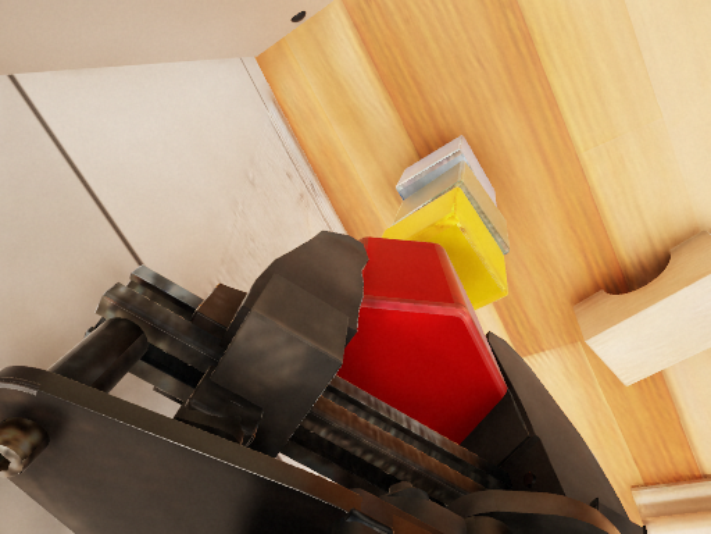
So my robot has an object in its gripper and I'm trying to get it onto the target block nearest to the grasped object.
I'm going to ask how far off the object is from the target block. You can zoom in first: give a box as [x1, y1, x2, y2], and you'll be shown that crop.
[150, 154, 530, 534]
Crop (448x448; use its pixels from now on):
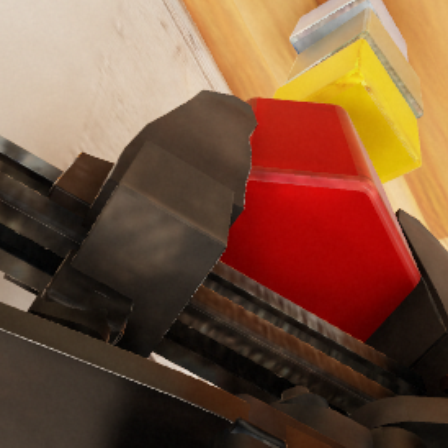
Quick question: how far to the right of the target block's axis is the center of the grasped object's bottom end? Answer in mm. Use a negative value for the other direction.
-9.9
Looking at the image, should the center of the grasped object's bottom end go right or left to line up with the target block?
right
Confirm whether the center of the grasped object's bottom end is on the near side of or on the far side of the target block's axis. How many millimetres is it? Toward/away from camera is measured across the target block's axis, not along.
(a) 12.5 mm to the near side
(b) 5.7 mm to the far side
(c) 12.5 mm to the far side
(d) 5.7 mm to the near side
b
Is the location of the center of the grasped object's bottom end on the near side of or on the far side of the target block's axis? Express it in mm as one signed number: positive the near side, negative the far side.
-5.7
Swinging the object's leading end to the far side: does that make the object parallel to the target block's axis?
no
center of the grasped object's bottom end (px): (287, 176)
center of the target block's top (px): (337, 149)
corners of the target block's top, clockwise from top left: (255, 131), (359, 70), (424, 167), (318, 216)
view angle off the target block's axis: 27.8 degrees
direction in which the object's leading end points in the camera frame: [0.06, -0.34, 0.94]
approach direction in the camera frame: [0.24, -0.43, 0.87]
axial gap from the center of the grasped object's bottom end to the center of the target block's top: 8.5 mm
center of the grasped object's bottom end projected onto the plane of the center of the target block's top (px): (293, 159)
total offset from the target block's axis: 11.4 mm
